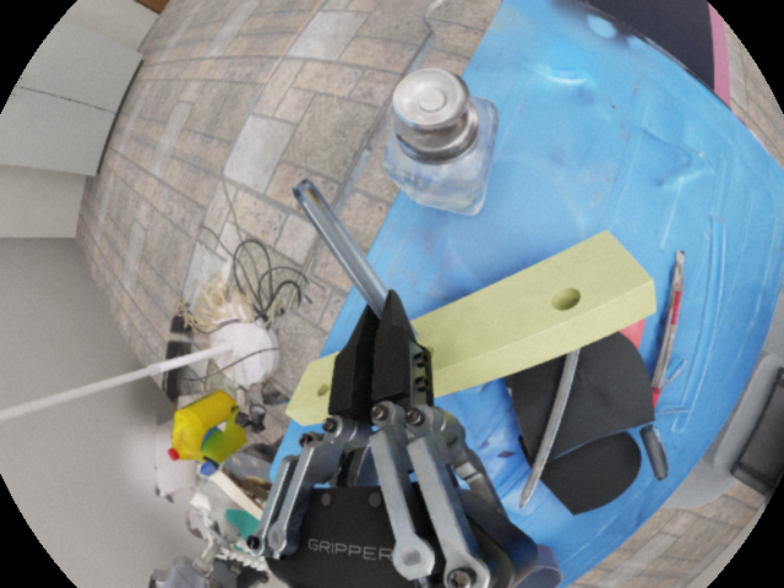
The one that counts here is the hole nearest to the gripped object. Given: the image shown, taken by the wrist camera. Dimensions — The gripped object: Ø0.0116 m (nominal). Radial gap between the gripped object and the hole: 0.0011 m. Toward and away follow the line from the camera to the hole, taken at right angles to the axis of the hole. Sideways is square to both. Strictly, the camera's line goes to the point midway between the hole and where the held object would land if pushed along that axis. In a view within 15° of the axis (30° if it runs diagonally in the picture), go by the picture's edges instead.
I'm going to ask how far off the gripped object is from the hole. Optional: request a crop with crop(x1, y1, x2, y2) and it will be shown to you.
crop(340, 260, 480, 400)
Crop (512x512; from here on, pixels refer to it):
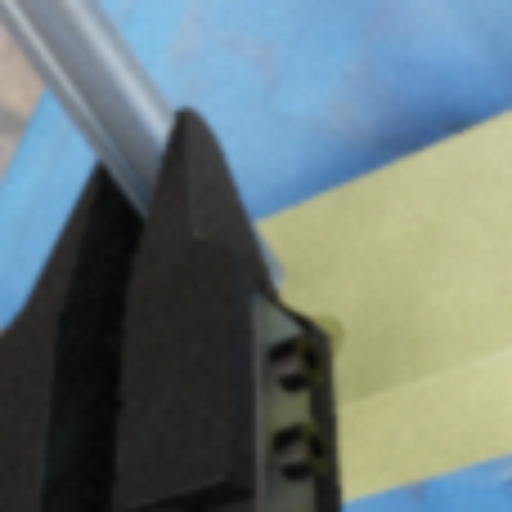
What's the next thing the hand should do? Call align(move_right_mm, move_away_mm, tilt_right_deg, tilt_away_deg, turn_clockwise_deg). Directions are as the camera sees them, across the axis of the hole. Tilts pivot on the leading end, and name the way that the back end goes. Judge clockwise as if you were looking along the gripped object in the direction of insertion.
align(0.0, -4.2, -5, -7, 0)
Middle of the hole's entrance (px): x=300, y=352
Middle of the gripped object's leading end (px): x=248, y=292
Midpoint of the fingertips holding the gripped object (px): x=158, y=122
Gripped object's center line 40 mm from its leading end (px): x=79, y=53
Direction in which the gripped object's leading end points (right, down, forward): [0.54, 0.80, 0.26]
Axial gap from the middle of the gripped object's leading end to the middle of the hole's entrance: 10.5 mm
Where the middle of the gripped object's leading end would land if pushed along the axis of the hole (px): x=289, y=339
